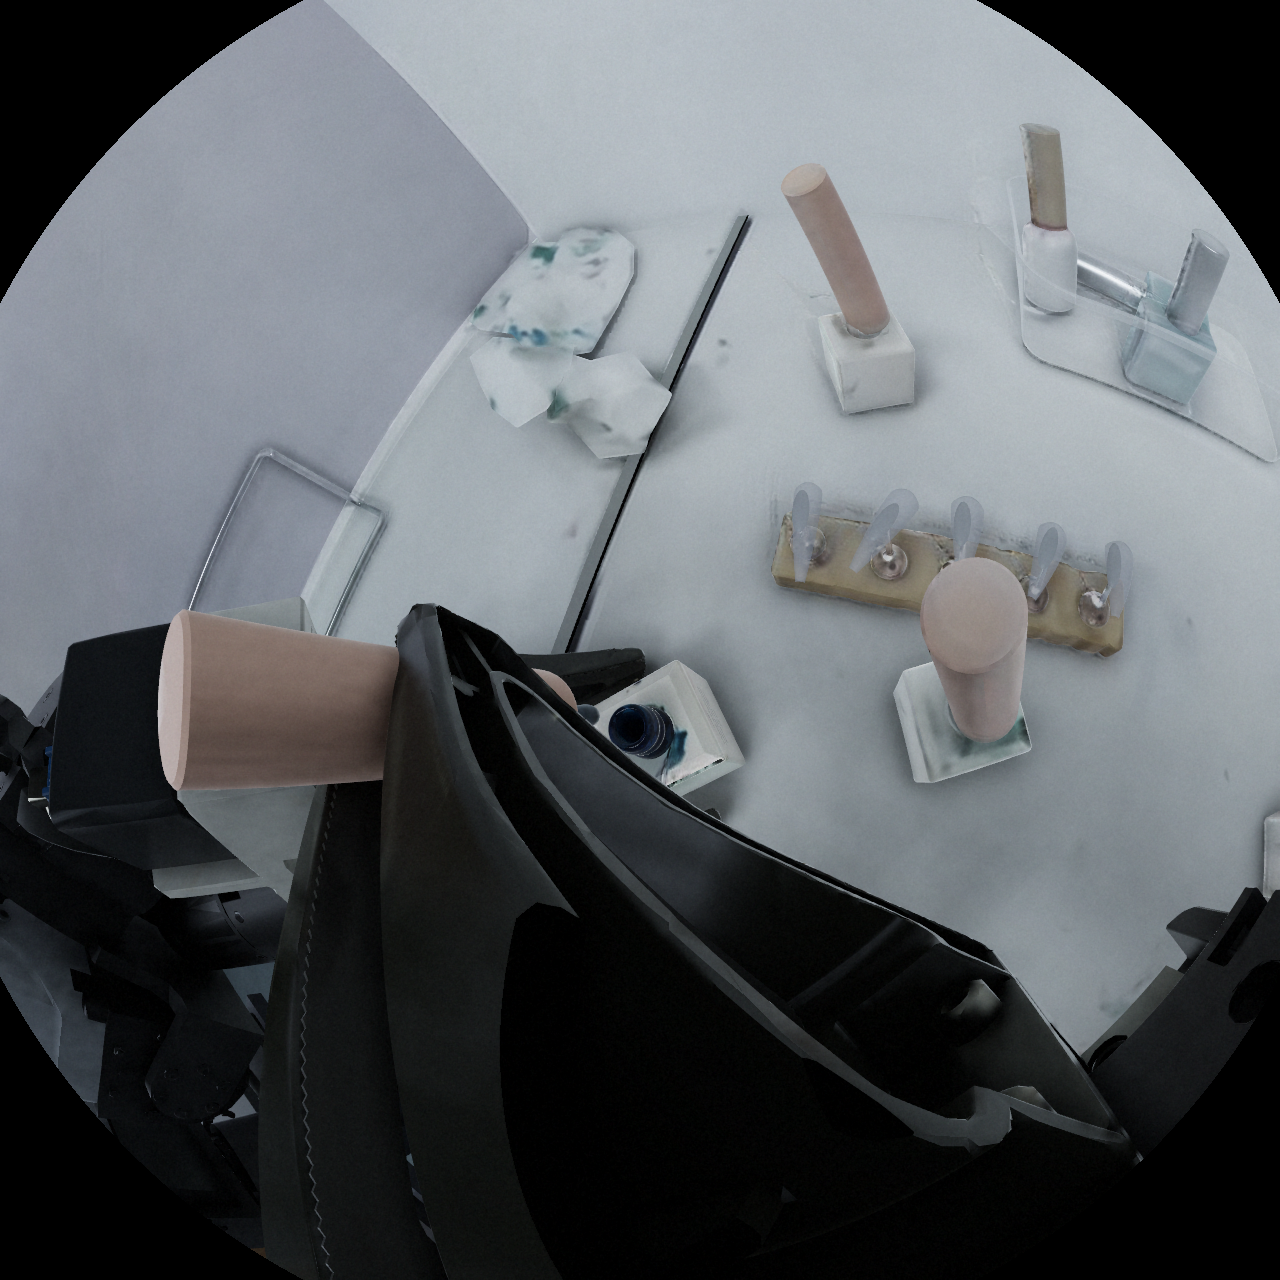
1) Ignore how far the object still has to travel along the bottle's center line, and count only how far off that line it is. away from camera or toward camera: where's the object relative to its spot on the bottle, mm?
away from camera, 2.8 mm
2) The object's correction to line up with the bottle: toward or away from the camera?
Toward
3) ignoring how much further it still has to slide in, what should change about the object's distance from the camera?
make it closer
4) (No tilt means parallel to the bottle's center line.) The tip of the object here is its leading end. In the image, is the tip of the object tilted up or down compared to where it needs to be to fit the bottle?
up
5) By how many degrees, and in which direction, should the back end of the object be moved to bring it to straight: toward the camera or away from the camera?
9.0°, away from the camera
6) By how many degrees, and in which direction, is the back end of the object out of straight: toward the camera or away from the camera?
9.0°, toward the camera
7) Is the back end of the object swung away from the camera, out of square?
No
